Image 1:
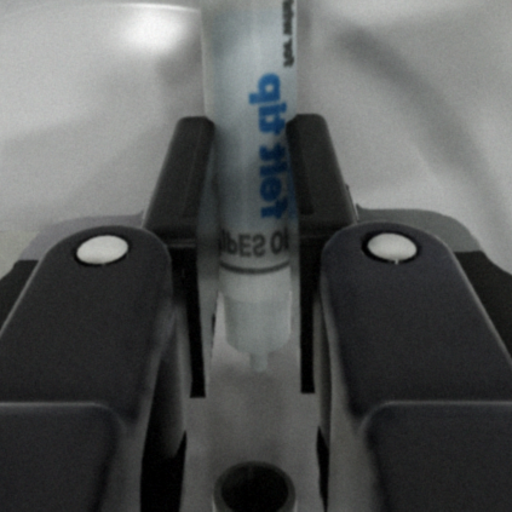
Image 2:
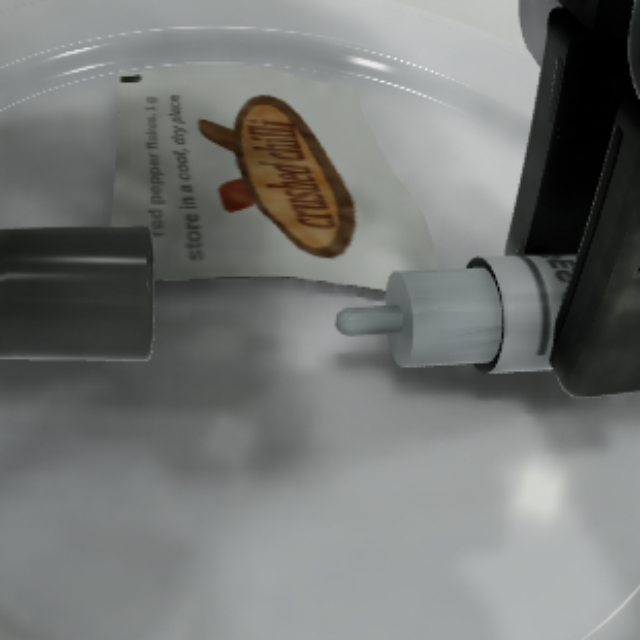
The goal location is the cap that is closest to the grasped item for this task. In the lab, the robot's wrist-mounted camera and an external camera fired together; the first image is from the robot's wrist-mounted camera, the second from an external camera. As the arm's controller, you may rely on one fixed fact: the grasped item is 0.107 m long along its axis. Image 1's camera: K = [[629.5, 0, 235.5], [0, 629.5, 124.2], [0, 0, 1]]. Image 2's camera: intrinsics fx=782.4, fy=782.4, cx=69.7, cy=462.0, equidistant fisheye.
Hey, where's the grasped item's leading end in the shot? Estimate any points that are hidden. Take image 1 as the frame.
[258, 370]
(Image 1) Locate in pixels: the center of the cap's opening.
[254, 490]
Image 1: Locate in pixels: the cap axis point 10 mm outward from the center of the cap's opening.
[254, 440]
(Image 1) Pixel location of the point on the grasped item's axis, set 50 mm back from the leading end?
[250, 98]
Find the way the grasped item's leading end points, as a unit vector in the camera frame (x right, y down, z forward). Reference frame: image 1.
[0.03, 0.95, 0.31]
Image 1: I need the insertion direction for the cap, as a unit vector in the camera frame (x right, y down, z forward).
[0.01, 0.98, 0.20]
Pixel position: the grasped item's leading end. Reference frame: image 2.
[334, 323]
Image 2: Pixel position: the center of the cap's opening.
[151, 293]
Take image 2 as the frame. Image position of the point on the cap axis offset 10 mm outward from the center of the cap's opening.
[240, 294]
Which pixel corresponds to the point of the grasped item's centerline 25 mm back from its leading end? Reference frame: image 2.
[526, 313]
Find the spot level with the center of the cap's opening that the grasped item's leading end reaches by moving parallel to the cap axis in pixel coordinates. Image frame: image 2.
[150, 319]
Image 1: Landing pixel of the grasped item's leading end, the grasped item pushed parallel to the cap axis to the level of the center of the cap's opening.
[258, 475]
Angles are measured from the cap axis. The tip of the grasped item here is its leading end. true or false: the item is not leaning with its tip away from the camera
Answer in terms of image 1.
false
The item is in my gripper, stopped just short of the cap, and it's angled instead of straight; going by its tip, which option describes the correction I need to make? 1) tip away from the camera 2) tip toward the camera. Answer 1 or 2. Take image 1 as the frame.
2
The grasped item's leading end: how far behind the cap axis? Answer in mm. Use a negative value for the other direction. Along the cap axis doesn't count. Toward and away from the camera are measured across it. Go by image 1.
3.4
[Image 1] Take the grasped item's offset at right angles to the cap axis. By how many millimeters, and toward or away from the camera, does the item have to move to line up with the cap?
3.4 mm toward the camera.
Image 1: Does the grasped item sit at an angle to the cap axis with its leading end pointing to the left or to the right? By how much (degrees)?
right, 1°
